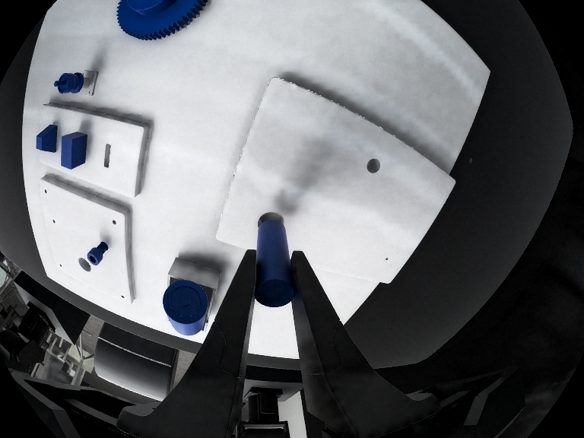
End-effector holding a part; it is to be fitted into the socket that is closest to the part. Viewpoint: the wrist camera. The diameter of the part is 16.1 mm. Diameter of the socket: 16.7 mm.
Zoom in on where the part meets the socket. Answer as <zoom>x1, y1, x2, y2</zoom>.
<zoom>200, 170, 360, 330</zoom>
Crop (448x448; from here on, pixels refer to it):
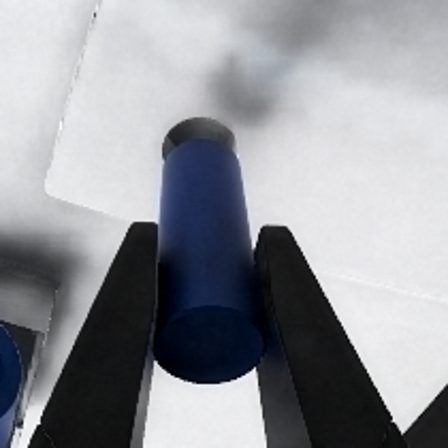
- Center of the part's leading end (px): (201, 172)
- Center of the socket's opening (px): (200, 151)
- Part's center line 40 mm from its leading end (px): (207, 306)
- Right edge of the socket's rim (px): (238, 150)
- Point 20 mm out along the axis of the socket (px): (202, 202)
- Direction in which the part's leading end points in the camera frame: [-0.10, -0.45, 0.89]
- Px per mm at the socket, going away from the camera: 3.9
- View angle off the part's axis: 30°
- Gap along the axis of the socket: 12.5 mm
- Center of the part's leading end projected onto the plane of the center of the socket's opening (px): (200, 143)
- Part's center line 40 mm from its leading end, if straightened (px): (208, 310)

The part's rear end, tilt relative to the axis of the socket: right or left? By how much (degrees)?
0°

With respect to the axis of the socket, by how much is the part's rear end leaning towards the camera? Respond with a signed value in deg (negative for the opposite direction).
1

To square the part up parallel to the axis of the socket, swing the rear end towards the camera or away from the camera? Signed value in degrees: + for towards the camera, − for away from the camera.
-1

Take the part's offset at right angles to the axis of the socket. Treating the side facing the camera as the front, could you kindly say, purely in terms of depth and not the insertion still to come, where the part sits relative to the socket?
In front of it

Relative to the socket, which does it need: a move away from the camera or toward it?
away

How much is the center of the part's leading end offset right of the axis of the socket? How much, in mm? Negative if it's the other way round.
0.1
